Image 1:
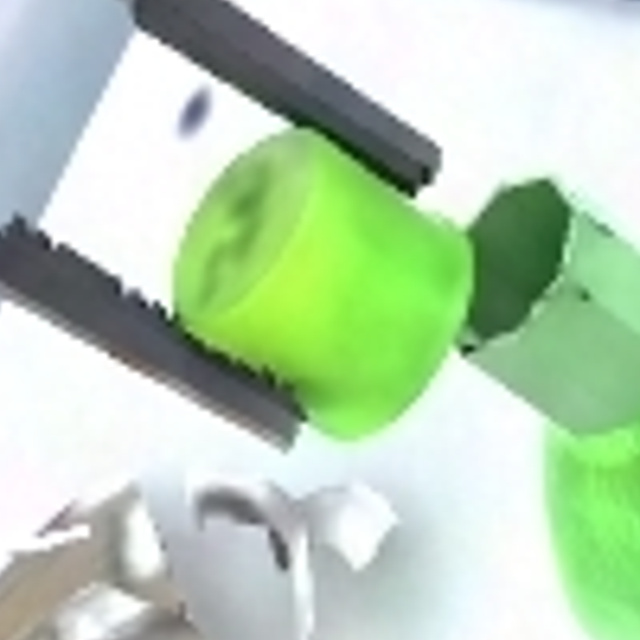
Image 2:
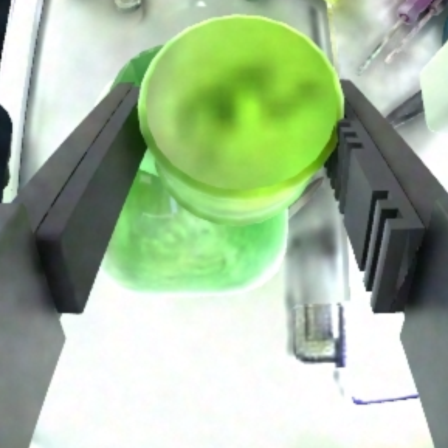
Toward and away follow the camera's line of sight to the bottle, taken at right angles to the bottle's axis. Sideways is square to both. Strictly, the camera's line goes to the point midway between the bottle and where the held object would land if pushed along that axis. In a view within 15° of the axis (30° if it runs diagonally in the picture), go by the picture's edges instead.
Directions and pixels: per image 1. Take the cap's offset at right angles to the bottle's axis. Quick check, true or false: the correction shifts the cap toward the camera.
True
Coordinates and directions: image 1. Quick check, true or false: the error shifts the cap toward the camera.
False
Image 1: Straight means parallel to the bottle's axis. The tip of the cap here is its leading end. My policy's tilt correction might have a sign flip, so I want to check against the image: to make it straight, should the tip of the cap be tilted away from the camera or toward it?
The tip should be tilted away from the camera.
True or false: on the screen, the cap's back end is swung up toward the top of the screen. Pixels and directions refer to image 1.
True
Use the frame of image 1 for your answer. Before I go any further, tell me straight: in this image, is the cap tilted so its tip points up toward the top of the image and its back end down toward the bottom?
No
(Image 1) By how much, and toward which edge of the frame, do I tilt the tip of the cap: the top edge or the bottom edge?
3° toward the top edge
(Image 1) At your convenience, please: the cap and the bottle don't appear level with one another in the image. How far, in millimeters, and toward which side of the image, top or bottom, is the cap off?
Toward the bottom, 18 mm
